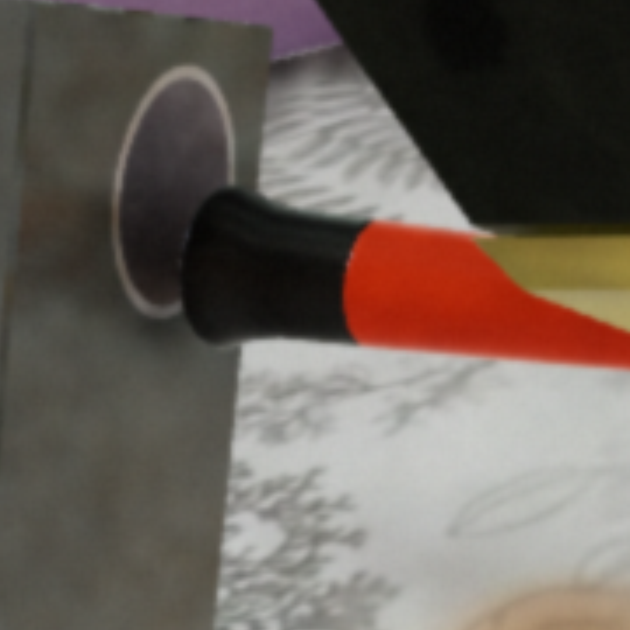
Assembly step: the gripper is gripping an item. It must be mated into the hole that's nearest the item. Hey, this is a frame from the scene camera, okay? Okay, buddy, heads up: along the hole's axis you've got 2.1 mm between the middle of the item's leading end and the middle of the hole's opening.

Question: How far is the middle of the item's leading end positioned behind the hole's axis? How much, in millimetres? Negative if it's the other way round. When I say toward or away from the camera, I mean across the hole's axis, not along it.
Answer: 6
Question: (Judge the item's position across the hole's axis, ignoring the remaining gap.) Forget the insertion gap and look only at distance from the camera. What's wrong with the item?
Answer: Too far from the camera.
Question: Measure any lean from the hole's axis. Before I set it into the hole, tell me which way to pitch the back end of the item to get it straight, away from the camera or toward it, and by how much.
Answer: Away from the camera by 4°
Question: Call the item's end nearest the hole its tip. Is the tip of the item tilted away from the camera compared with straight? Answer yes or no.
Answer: yes
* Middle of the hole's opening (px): (177, 192)
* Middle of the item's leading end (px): (213, 264)
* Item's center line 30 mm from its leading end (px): (501, 298)
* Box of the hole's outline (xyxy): [119, 77, 229, 305]
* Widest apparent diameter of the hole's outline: 230 px
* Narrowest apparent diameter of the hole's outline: 106 px
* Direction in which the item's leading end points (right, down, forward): [-0.93, -0.11, 0.35]
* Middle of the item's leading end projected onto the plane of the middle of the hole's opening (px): (194, 261)
